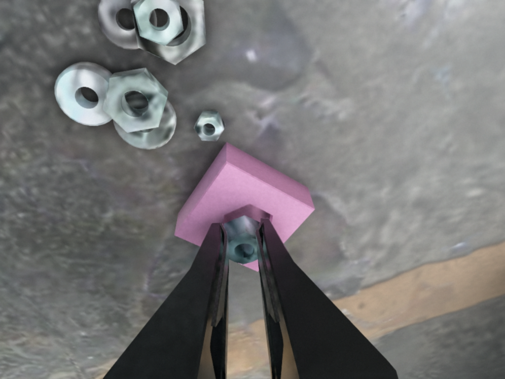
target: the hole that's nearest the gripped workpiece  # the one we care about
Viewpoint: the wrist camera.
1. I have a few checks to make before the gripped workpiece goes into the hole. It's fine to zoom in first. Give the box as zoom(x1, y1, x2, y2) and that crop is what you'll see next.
zoom(180, 170, 280, 270)
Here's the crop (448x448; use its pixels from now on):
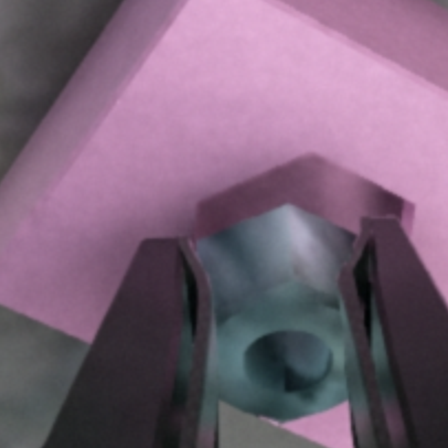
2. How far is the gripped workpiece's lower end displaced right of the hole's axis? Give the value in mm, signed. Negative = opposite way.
-1.9
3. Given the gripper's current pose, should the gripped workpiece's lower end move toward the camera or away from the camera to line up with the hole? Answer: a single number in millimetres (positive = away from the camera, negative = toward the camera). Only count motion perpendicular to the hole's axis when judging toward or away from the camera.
0.1
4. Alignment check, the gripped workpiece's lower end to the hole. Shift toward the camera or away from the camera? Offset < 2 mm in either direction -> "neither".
neither
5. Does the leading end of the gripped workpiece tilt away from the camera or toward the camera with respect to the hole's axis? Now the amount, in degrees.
toward, 5°
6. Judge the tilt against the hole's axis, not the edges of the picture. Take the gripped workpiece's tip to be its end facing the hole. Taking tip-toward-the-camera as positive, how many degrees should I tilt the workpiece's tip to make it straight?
-5 degrees
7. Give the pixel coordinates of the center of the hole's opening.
[302, 253]
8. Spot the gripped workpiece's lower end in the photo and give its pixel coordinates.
[282, 271]
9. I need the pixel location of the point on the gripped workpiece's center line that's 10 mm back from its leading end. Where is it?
[287, 353]
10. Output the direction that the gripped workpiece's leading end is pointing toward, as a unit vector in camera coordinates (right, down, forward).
[-0.06, -0.62, 0.78]
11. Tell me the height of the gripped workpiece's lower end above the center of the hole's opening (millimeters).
2.6 mm
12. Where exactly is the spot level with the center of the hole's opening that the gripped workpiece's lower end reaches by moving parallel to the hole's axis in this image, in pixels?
[281, 253]
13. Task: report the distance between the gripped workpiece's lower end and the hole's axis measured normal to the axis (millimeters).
1.9 mm
